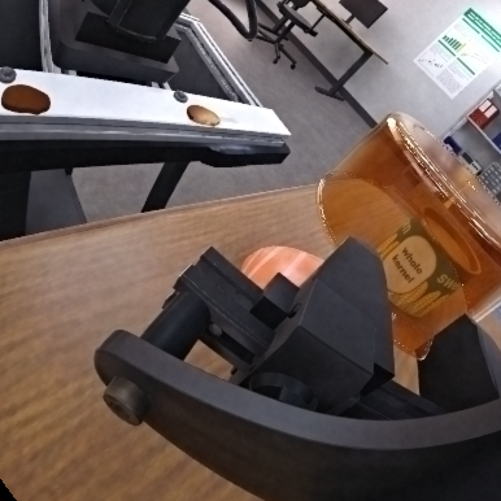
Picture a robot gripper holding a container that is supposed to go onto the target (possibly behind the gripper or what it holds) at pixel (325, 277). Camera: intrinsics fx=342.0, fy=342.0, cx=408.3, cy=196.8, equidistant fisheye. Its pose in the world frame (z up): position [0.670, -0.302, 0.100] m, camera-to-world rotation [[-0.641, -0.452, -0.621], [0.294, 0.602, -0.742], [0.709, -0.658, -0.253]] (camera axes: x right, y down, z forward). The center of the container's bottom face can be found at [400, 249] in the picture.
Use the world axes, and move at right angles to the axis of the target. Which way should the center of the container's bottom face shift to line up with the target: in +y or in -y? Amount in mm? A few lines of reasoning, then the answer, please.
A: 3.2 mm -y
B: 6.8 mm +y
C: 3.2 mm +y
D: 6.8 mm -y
Move down in the image ≈ -12.1 mm, along [-0.73, 0.68, 0.00]
Move away from the camera ≈ -2.0 mm, along [-0.68, -0.73, 0.00]
y: -12.1 × 0.68 + -2.0 × -0.73 = -6.8 mm
Answer: D
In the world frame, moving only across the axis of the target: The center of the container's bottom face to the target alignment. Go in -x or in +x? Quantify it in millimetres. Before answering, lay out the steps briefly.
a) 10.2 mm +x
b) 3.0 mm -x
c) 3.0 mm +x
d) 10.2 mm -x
Move down in the image ≈ -12.1 mm, along [-0.73, 0.68, 0.00]
Move away from the camera ≈ -2.0 mm, along [-0.68, -0.73, 0.00]
x: -12.1 × -0.73 + -2.0 × -0.68 = 10.2 mm
Answer: a
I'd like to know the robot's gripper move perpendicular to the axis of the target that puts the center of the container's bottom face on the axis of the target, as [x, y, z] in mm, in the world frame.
[10.2, -6.8, 0.0]
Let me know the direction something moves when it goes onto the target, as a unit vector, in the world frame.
[0.00, 0.00, -1.00]
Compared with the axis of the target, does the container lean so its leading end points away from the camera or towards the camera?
away
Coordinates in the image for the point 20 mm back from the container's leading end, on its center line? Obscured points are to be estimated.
[436, 217]
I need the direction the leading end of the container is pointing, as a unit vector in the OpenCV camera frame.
[-0.70, 0.66, 0.28]
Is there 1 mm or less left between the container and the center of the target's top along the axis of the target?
no
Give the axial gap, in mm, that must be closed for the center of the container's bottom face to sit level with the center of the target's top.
34.8 mm
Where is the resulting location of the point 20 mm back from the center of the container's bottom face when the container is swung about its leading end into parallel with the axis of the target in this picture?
[437, 217]
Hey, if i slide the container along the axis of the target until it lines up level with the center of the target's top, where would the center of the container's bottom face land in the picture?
[345, 296]
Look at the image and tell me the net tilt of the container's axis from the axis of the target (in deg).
2
